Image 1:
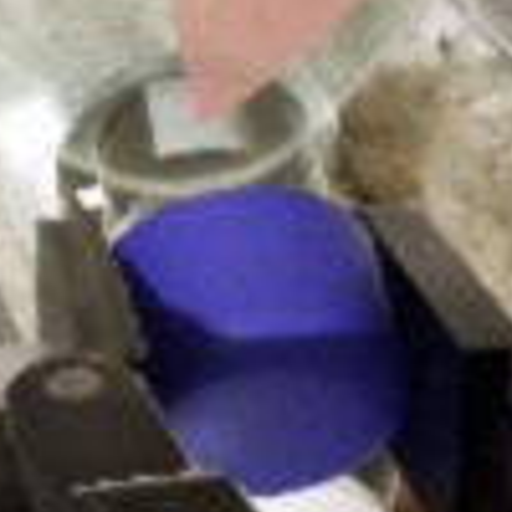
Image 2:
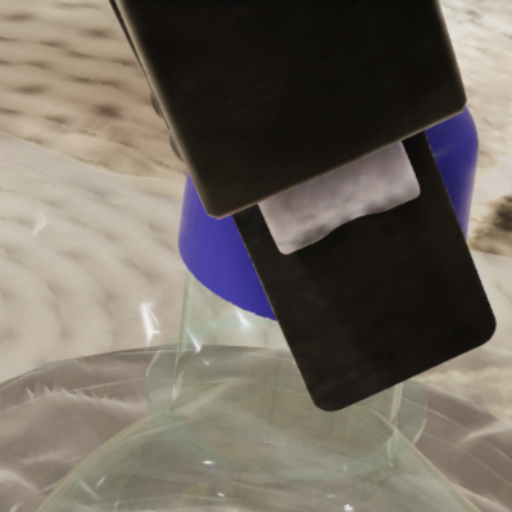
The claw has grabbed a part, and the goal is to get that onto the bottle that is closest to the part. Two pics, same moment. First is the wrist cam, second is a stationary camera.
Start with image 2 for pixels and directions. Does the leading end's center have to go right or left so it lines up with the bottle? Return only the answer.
Left

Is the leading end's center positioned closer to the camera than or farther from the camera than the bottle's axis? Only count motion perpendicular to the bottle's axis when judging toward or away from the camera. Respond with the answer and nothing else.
Farther

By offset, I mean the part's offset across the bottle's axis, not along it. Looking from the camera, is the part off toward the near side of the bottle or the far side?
Far side

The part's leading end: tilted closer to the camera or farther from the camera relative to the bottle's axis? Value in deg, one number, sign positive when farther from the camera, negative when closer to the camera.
-1

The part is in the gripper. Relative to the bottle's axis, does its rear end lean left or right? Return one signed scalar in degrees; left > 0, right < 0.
-1
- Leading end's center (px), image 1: (232,279)
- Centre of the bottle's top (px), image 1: (223,245)
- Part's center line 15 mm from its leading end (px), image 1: (257,393)
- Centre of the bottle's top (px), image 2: (300,286)
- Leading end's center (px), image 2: (318,257)
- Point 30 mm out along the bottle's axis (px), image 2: (331,46)
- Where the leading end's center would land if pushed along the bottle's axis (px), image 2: (315,282)
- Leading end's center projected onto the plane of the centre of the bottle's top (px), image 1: (228,257)

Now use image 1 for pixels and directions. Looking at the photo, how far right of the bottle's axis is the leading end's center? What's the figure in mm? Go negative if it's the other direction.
0.2
